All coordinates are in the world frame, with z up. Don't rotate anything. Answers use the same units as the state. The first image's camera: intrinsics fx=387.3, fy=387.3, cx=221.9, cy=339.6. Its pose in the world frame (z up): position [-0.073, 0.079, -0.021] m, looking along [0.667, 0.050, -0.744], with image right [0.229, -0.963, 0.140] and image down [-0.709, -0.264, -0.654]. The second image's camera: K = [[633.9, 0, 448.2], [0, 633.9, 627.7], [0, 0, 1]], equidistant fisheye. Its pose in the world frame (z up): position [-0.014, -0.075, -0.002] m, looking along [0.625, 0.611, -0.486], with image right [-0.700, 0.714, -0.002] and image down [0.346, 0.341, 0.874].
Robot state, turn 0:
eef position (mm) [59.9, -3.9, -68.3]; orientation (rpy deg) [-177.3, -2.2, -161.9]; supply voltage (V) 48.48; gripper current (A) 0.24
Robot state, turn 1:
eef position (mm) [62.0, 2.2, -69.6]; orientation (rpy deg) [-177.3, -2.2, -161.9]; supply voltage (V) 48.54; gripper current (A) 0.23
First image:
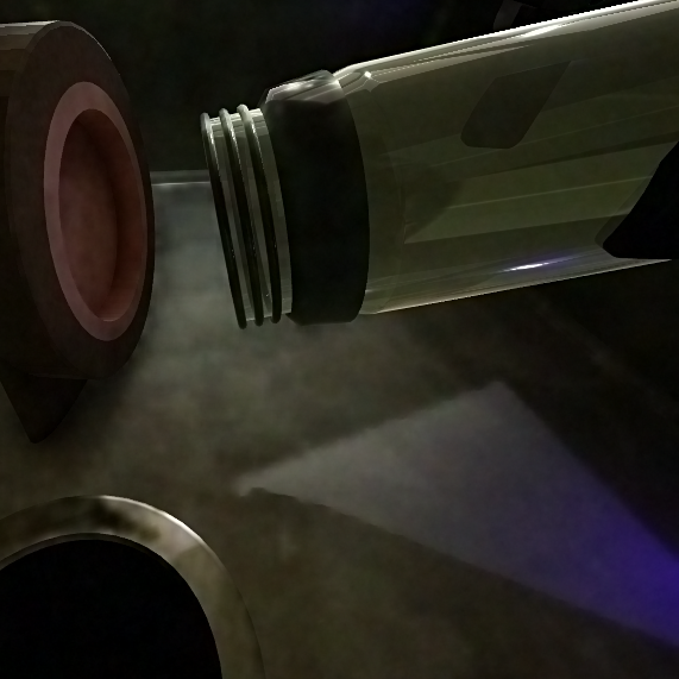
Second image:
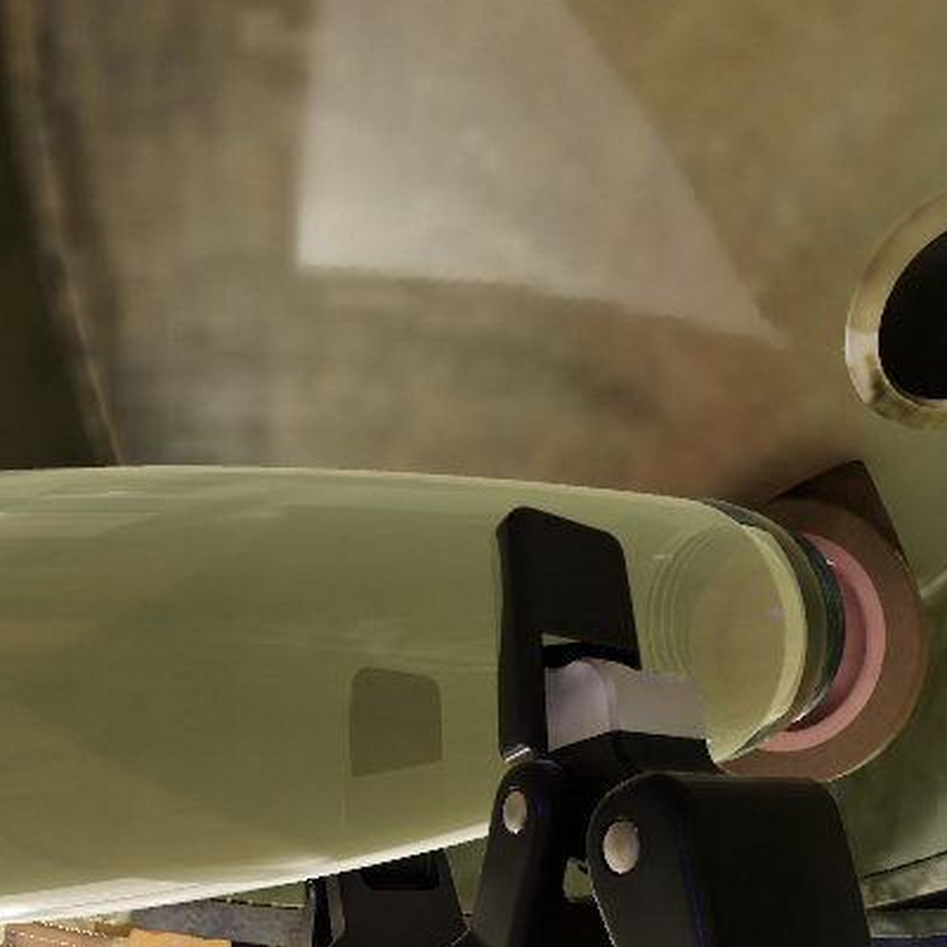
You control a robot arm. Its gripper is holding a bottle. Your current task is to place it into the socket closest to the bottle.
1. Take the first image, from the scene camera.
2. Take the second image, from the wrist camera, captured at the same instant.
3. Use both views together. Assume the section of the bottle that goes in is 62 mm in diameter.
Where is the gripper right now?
[62.0, 2.2, -69.6]
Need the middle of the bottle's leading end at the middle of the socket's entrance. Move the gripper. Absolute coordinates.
[63.2, 38.5, -78.3]
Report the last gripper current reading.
0.23 A
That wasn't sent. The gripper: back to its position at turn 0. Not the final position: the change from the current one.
[-2.1, -6.1, 1.3]
